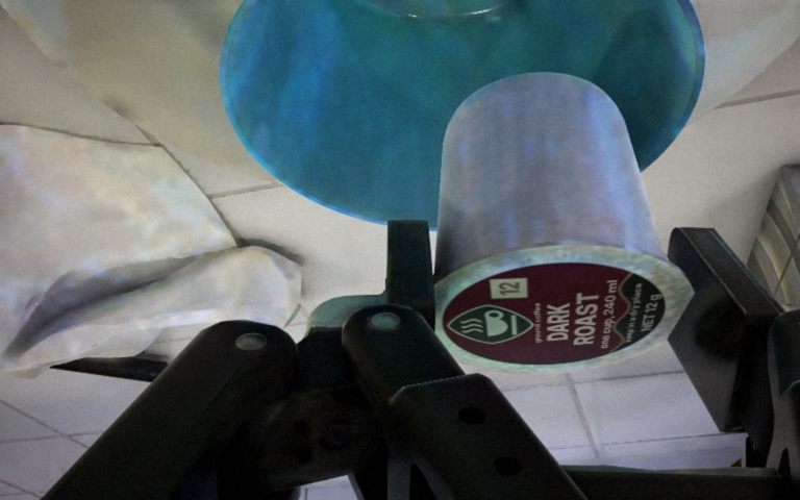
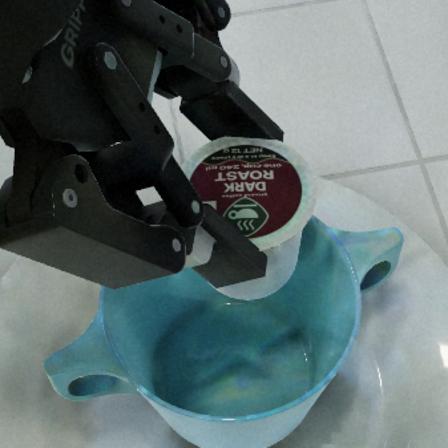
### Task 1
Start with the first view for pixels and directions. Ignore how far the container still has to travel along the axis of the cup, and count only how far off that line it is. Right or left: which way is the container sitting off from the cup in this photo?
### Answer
right
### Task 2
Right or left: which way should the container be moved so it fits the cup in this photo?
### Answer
left
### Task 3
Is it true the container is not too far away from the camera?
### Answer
No
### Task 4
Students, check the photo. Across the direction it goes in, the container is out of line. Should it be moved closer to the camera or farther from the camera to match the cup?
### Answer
Closer
